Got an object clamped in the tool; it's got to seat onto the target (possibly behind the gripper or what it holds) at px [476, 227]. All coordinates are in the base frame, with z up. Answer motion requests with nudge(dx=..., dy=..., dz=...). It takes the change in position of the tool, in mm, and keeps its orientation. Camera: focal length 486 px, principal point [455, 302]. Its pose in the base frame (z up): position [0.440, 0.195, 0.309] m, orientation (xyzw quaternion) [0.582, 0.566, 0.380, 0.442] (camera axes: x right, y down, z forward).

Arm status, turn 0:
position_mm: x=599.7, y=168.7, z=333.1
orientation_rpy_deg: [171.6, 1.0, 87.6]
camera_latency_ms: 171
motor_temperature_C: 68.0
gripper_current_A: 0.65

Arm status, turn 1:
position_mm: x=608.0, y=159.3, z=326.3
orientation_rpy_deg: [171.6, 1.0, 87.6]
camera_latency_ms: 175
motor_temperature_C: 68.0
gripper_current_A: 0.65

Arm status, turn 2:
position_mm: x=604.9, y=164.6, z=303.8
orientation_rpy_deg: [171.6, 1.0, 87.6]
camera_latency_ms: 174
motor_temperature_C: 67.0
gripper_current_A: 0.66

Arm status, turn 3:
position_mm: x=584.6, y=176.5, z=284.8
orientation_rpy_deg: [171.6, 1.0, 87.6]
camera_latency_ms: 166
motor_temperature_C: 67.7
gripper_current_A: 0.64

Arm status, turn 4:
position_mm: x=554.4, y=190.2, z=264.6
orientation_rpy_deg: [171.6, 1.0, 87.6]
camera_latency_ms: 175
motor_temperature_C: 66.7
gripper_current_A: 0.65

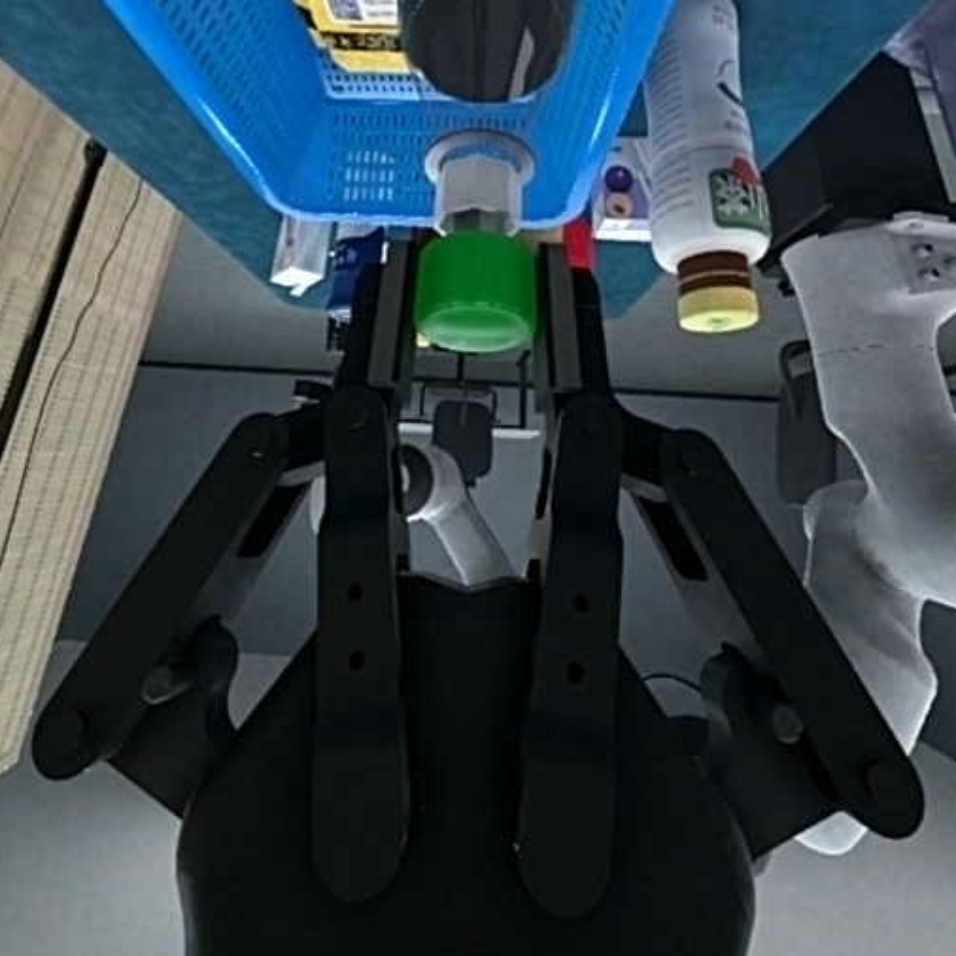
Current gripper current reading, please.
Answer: 0.65 A
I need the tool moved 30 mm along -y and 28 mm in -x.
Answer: nudge(dx=-28.0, dy=-30.0, dz=0.0)
